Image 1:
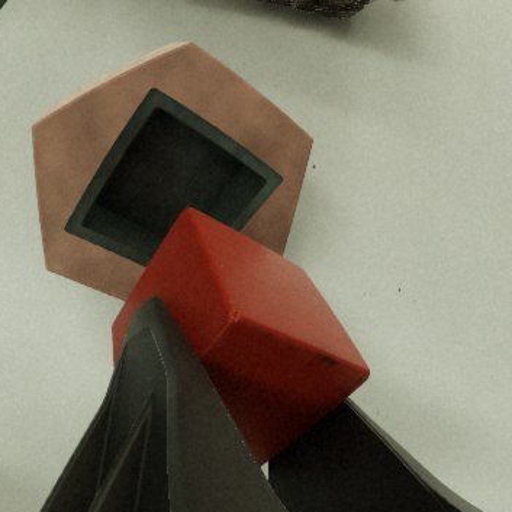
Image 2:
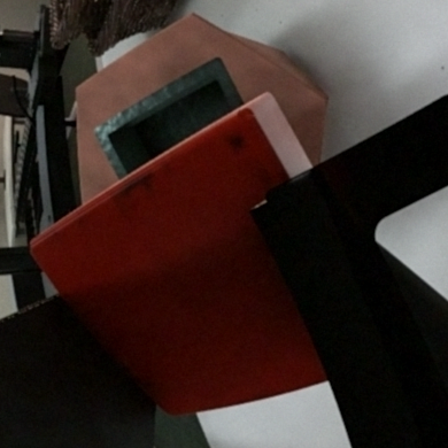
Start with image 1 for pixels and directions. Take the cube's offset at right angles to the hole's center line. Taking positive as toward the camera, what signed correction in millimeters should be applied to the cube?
+24 mm
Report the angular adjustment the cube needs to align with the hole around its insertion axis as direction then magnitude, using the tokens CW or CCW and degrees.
CW 4
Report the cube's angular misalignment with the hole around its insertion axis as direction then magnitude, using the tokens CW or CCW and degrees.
CCW 4
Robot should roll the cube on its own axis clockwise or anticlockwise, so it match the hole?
clockwise
